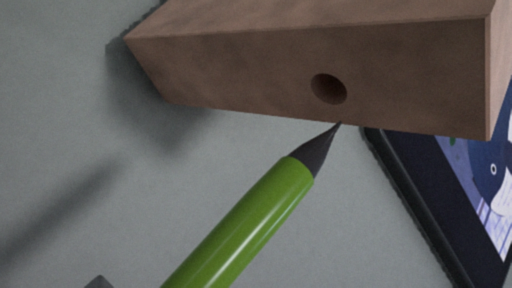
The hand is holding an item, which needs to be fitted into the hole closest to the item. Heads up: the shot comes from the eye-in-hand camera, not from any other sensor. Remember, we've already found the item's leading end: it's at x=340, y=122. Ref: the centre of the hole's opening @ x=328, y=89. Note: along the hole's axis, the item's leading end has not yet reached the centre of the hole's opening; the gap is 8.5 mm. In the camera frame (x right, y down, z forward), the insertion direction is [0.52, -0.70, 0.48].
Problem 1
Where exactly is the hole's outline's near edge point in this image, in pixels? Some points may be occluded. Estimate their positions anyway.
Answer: x=335, y=77

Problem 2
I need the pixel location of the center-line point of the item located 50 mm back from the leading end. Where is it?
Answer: x=198, y=282

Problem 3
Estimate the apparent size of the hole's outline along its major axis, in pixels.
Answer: 40 px

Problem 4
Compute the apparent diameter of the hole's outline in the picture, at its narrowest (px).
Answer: 27 px

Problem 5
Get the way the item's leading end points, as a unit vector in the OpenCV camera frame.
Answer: [0.63, -0.62, 0.48]

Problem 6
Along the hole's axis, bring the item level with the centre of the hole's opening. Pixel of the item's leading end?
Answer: x=354, y=99

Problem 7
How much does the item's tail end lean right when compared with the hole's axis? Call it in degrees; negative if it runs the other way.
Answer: -8

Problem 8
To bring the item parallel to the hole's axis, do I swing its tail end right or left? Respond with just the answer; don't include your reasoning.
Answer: Right

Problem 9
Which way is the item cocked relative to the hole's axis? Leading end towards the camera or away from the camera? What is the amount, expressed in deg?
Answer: Away, 1°

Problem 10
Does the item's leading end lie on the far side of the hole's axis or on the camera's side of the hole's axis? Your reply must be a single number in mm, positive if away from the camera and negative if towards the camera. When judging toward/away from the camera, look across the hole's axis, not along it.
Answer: -1.9

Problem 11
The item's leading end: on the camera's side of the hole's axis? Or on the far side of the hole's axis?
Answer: Camera's side
